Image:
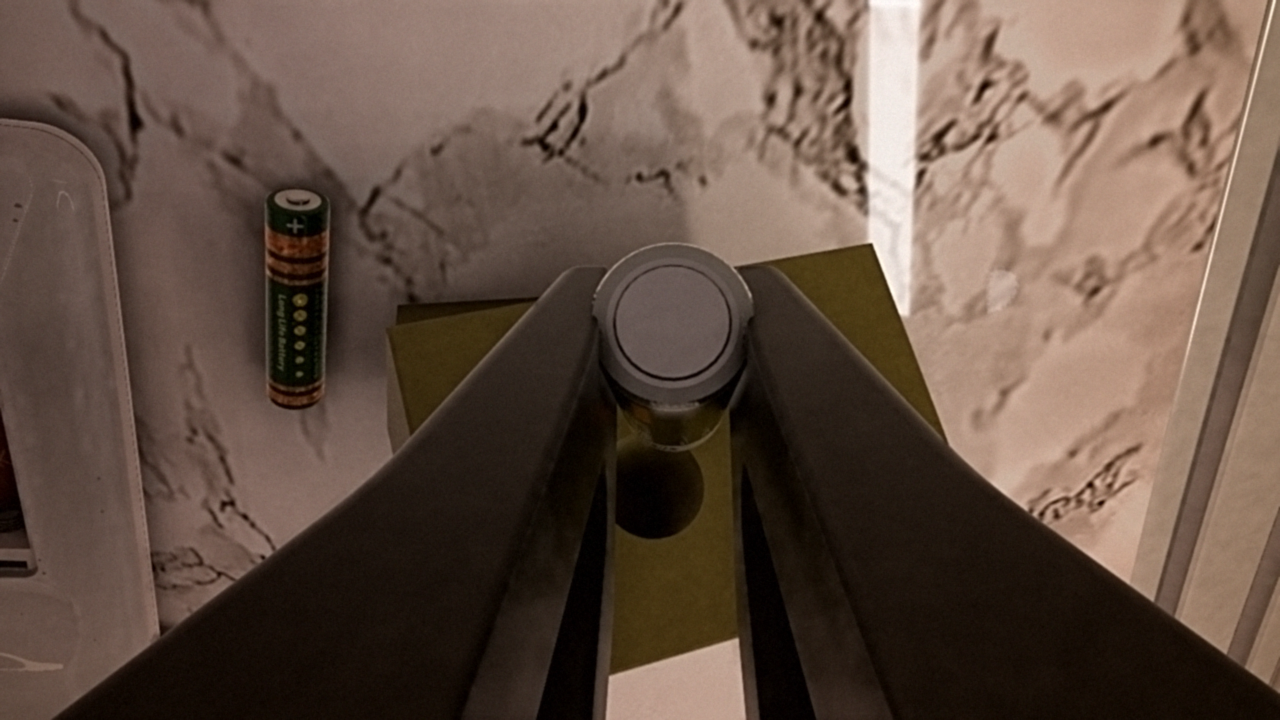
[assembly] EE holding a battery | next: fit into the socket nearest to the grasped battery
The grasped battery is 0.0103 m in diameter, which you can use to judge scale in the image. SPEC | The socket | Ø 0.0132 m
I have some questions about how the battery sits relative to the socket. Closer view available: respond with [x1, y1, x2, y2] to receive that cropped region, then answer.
[580, 150, 1050, 620]
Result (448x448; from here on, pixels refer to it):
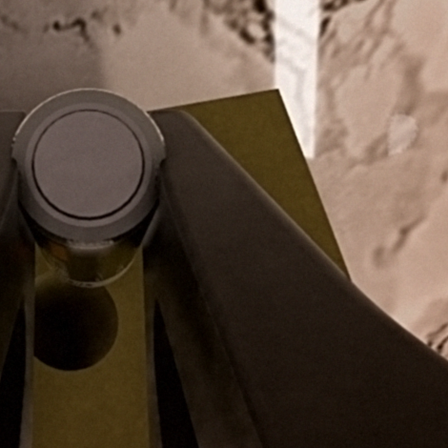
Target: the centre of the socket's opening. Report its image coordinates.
[68, 318]
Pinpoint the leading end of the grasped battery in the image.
[89, 240]
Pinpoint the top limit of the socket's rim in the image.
[68, 268]
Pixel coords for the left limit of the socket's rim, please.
[17, 316]
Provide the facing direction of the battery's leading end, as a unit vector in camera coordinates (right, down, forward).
[0.03, 0.16, 0.99]
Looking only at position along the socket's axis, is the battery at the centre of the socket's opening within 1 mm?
No
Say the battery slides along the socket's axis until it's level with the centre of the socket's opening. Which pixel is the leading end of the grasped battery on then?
[44, 294]
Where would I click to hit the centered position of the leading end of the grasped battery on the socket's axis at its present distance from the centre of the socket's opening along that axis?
[118, 269]
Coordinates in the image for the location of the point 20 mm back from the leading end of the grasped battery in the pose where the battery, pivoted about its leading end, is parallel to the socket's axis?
[147, 169]
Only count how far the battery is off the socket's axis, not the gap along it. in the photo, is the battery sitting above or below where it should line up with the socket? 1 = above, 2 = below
1
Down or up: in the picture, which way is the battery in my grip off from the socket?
up
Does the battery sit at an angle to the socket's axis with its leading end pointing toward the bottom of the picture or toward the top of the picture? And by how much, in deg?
12° up
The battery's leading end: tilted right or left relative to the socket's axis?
Right
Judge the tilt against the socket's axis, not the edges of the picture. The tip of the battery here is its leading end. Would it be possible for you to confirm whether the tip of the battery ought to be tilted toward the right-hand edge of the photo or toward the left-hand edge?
It ought to be tilted toward the left-hand edge.
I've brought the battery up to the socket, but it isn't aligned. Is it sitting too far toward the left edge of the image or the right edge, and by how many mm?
The left edge, 3.1 mm
